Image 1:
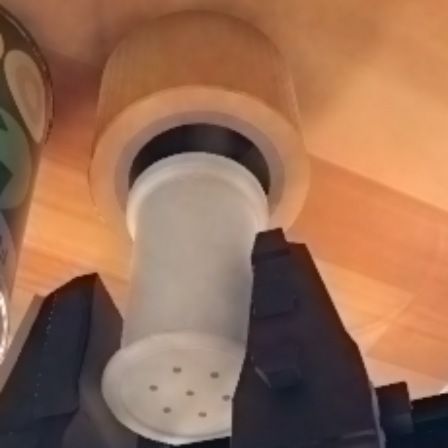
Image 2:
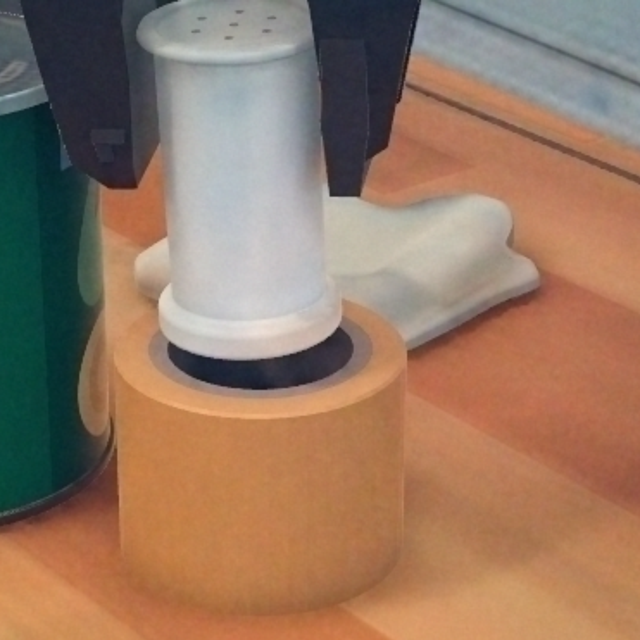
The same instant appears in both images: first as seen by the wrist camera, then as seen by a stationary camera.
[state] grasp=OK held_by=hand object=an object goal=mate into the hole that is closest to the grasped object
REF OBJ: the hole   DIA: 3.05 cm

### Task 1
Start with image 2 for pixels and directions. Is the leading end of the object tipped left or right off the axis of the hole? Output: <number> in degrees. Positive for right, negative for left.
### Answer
2.5
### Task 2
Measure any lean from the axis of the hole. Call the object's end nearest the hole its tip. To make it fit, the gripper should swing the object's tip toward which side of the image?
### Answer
Left
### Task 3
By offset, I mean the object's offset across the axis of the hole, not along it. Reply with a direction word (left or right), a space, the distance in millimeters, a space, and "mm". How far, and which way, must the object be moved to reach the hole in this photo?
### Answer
right 2 mm
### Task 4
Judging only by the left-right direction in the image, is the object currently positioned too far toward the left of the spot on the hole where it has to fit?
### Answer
Yes
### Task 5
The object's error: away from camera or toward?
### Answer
Toward the camera.
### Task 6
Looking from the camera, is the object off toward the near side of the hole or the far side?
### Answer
Near side
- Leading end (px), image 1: (197, 207)
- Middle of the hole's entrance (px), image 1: (199, 183)
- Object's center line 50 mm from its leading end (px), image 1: (190, 391)
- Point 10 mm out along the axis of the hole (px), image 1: (200, 212)
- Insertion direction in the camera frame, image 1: [-0.02, -0.61, 0.80]
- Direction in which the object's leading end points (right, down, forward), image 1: [0.02, -0.62, 0.79]
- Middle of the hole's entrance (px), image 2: (260, 347)
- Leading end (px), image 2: (251, 322)
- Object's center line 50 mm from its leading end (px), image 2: (234, 27)
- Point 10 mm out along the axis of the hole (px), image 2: (260, 292)
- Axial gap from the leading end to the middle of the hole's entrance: 5 mm
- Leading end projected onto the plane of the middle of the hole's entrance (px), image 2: (251, 352)
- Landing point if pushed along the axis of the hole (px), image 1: (197, 192)
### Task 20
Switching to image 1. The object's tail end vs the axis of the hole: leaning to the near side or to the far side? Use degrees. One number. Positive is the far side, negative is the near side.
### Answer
0.9
